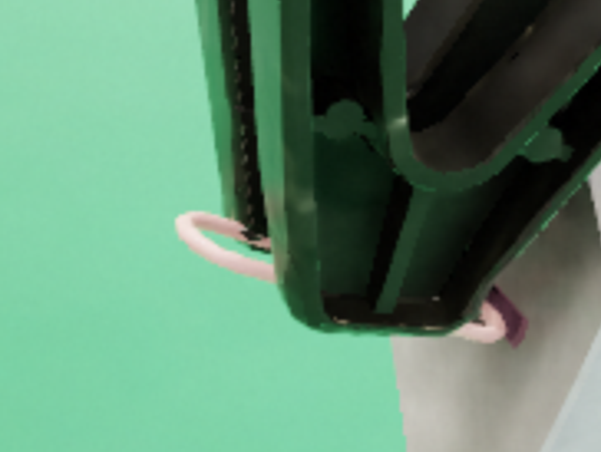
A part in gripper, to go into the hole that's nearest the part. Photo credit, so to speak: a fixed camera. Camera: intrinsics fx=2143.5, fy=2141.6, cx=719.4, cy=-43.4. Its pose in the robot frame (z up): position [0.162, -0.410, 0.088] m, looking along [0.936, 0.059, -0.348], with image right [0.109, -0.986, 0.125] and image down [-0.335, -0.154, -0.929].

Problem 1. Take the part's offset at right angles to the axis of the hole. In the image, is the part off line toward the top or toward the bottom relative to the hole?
Toward the bottom

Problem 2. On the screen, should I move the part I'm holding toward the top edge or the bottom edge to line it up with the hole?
top

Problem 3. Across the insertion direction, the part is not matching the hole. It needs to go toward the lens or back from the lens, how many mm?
Back from the lens, 2.2 mm.

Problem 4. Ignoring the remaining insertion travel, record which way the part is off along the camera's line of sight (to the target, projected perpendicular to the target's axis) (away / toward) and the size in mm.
Toward, 2.2 mm

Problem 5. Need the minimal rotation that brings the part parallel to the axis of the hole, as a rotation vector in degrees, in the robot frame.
[-3, -3, 0]

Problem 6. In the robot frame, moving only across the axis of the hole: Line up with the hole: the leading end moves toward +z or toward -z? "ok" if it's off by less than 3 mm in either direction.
ok

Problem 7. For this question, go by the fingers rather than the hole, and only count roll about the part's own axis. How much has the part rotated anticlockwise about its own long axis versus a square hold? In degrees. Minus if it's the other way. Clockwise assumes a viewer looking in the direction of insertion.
-0.2
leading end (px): (500, 321)
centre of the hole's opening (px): (492, 301)
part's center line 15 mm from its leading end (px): (337, 273)
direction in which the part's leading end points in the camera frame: [0.72, 0.33, 0.61]
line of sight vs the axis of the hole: 56.4°
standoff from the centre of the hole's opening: 0.4 mm
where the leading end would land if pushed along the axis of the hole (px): (504, 322)
